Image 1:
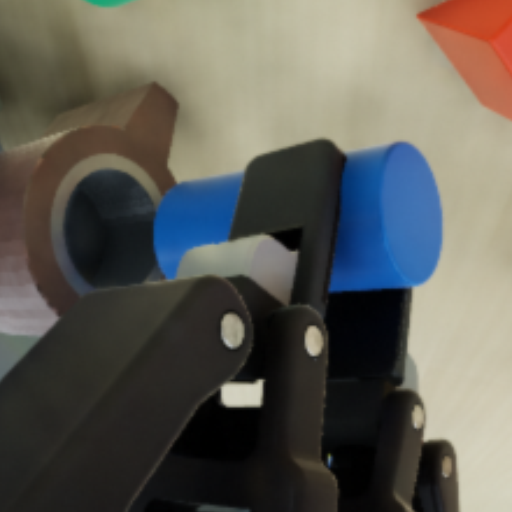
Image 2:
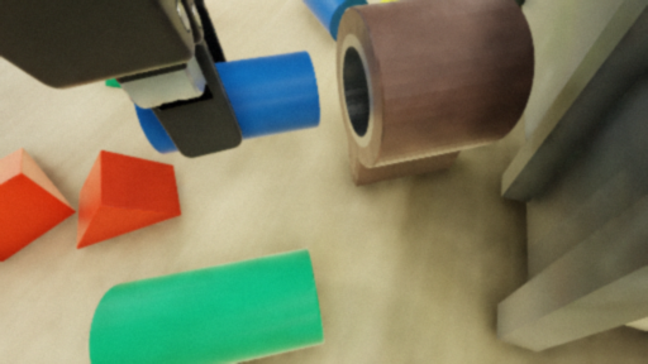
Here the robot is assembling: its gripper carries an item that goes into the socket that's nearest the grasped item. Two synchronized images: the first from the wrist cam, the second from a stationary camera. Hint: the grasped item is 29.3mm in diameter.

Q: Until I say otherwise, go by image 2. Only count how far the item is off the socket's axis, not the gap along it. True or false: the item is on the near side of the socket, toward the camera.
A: False
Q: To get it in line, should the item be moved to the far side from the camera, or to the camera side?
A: To the camera side, 15.2 mm.
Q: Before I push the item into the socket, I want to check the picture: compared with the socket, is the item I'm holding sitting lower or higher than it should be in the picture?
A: higher
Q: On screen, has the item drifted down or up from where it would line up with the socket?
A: Up
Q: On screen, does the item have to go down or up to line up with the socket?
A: Down
